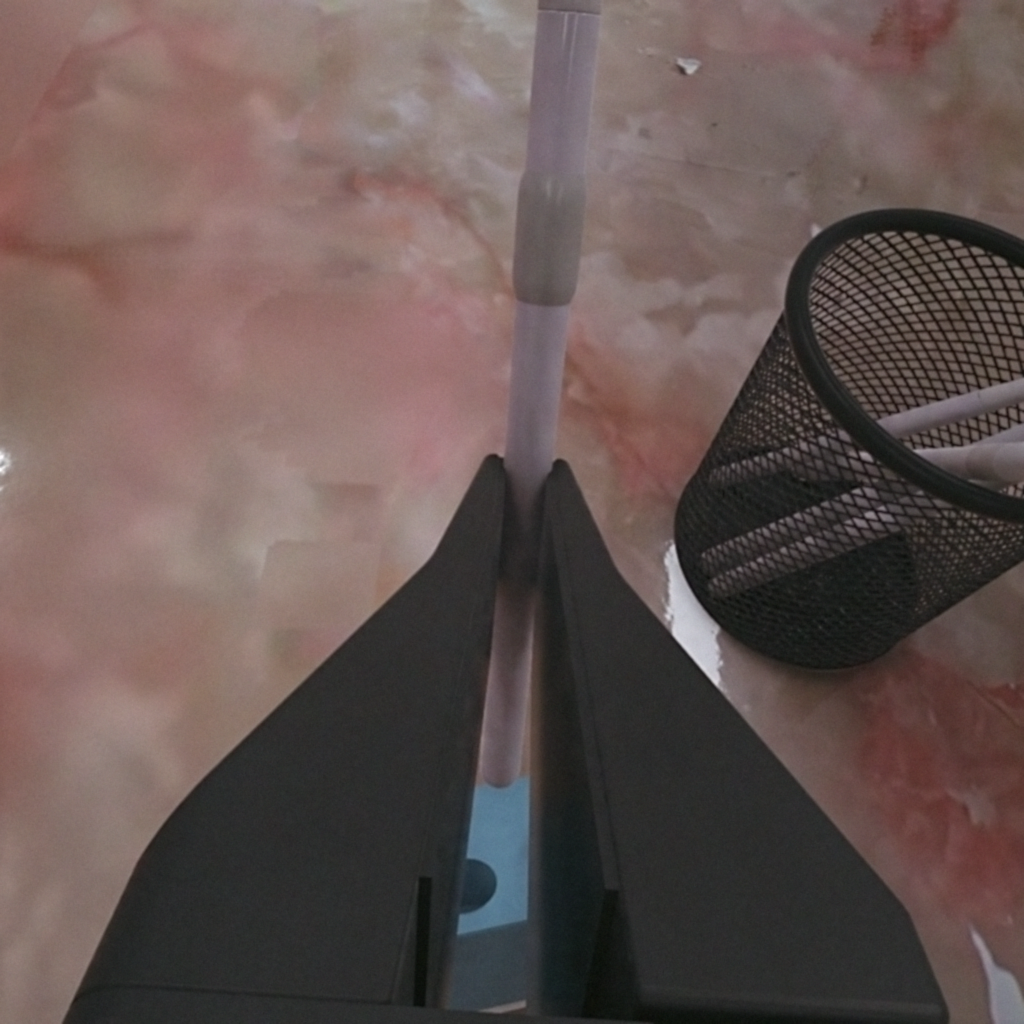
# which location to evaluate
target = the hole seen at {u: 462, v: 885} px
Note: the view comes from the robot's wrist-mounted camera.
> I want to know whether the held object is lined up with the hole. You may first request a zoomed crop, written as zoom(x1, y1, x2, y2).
zoom(300, 620, 630, 950)
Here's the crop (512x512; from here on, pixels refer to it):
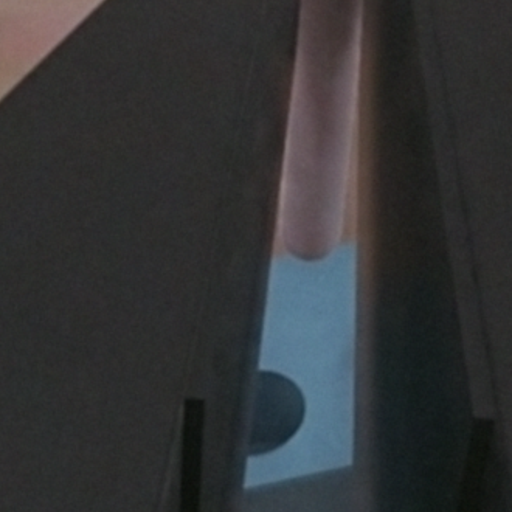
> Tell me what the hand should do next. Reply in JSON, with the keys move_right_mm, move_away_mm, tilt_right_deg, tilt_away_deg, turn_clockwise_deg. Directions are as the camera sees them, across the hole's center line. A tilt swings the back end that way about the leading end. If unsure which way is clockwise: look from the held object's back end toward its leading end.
{"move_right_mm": -8.2, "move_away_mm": -3.1, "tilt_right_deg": -10, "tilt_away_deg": 2, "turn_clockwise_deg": 0}
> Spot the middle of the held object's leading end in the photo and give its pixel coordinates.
[308, 253]
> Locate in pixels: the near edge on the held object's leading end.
[311, 272]
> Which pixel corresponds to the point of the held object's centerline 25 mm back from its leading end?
[326, 56]
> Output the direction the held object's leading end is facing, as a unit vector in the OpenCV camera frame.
[-0.08, 0.89, 0.44]
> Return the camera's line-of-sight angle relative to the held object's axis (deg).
47°
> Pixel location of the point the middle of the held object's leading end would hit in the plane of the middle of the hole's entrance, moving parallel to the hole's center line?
[323, 376]
